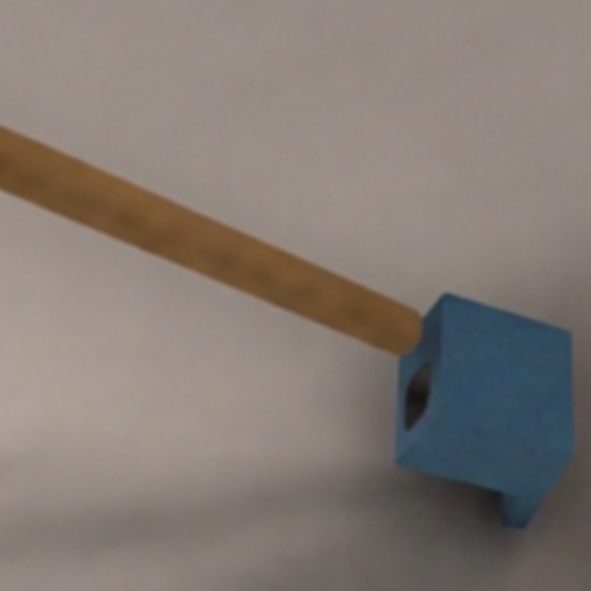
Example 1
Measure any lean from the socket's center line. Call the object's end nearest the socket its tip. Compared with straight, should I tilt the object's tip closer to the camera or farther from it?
Closer to the camera.
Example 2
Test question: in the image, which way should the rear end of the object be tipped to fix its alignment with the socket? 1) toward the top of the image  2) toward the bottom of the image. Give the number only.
2
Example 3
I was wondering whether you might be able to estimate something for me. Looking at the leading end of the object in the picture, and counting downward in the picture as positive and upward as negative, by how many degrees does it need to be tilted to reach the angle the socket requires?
-5.8°
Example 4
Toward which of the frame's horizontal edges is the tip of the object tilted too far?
Toward the bottom edge
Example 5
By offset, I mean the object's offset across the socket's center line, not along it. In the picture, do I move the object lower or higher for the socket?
Move it lower in the picture.
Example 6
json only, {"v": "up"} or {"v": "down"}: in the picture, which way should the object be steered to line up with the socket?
{"v": "down"}
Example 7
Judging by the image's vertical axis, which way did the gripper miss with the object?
Up
